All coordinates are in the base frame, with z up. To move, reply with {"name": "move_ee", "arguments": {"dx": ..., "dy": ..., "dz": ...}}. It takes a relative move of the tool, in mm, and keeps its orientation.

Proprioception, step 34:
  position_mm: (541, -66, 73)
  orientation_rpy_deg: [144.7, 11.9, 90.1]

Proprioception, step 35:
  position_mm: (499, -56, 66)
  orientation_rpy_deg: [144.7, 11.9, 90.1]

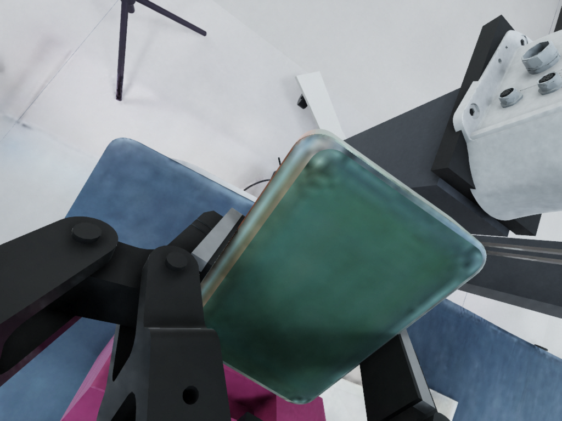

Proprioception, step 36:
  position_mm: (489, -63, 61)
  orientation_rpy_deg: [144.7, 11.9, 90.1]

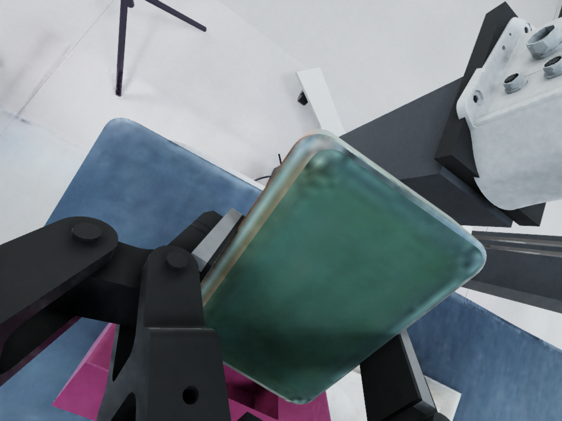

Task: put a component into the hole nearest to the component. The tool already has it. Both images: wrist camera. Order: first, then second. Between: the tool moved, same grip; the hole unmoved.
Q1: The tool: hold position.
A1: {"name": "move_ee", "arguments": {"dx": 0, "dy": 0, "dz": 0}}
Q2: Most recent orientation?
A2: [144.7, 11.9, 90.1]
